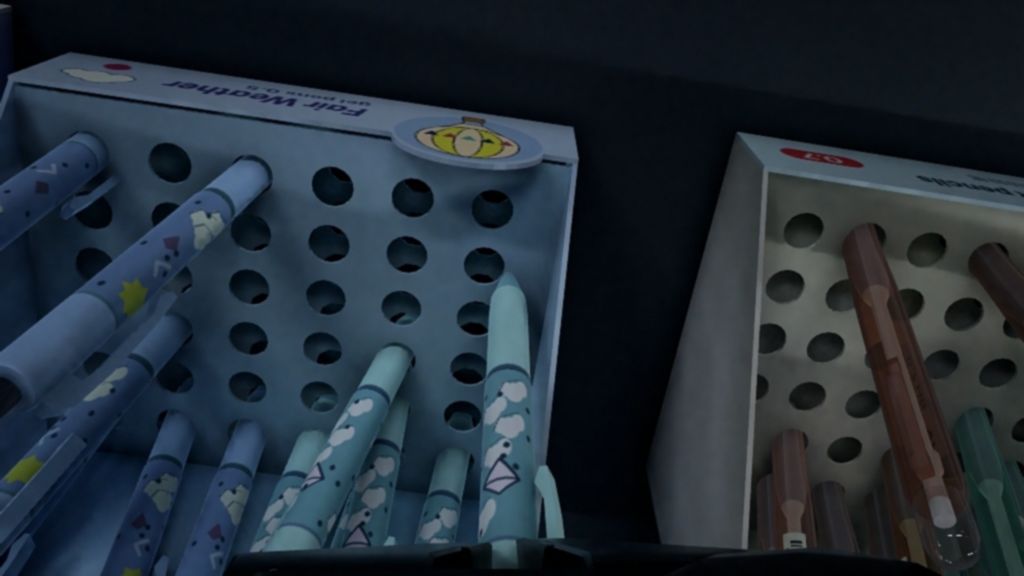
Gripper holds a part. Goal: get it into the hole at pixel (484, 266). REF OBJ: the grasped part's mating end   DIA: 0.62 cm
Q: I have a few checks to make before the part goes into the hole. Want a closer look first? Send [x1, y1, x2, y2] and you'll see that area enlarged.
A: [450, 210, 580, 340]
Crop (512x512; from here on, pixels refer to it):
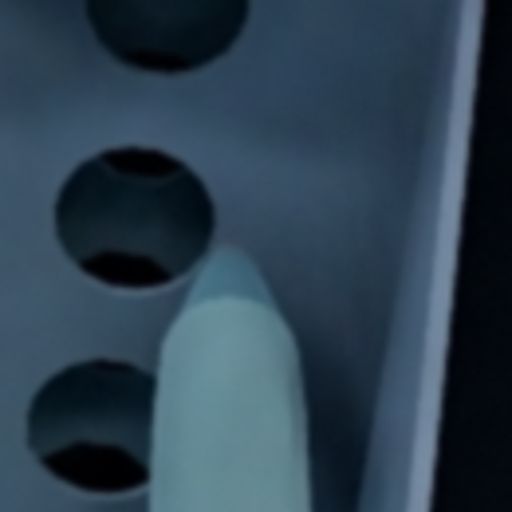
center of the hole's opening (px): (134, 221)
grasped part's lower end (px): (229, 254)
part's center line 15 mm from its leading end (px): (229, 365)
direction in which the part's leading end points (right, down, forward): [0.00, -0.51, 0.86]
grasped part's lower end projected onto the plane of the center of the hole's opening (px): (229, 245)
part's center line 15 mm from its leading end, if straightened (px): (228, 345)
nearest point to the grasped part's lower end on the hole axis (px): (133, 230)

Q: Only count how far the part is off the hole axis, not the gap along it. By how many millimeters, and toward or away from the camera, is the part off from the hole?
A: 1.6 mm away from the camera.

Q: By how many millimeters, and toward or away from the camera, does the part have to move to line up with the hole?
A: 1.6 mm toward the camera.

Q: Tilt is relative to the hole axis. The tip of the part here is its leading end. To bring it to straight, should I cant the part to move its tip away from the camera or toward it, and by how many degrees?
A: Tip away from the camera, 6°

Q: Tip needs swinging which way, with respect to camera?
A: Away from the camera.
